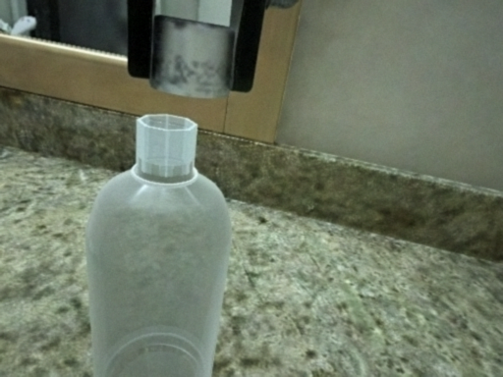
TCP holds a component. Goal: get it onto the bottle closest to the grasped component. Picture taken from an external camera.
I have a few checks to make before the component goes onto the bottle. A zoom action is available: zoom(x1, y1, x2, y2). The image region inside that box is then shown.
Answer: zoom(110, 0, 310, 200)
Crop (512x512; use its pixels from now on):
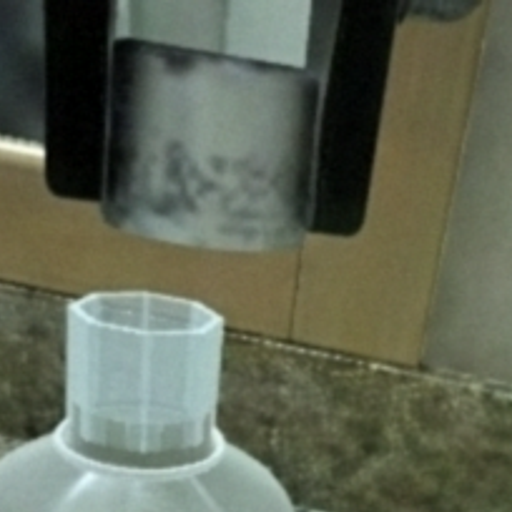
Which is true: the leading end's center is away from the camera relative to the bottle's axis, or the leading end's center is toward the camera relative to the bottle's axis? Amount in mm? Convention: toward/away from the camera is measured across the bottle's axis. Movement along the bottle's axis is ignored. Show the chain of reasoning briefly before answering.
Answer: Leading end at (204, 227), bottle at (147, 311)
Gap along the axis ≈ 15.0 mm
Pushed straight on, it lands at (196, 330)
Its miss has a component of 14.0 px toward the camera
Scale that way ≈ 1.95 px/mm
Offset = 14.0 / 1.95 = 7.2 mm
Final answer: 7.2 mm toward
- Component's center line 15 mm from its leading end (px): (213, 113)
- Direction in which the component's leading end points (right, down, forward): [-0.16, 0.90, 0.41]
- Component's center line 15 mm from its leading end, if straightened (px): (213, 113)
